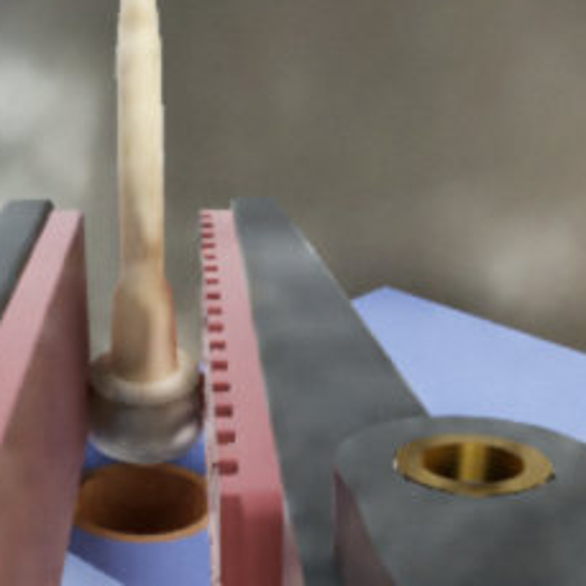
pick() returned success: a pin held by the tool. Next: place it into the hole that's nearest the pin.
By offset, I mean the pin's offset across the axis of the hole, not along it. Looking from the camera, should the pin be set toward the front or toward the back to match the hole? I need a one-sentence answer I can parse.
It should be set toward the front.
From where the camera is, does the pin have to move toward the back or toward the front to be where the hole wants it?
front
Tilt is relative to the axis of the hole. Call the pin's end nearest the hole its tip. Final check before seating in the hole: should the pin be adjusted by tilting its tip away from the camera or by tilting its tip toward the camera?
It should be adjusted by tilting its tip 11° toward the camera.
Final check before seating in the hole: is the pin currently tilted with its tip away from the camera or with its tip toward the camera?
It is tilted with its tip 11° away from the camera.
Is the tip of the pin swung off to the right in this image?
Yes.
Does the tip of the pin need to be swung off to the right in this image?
No.
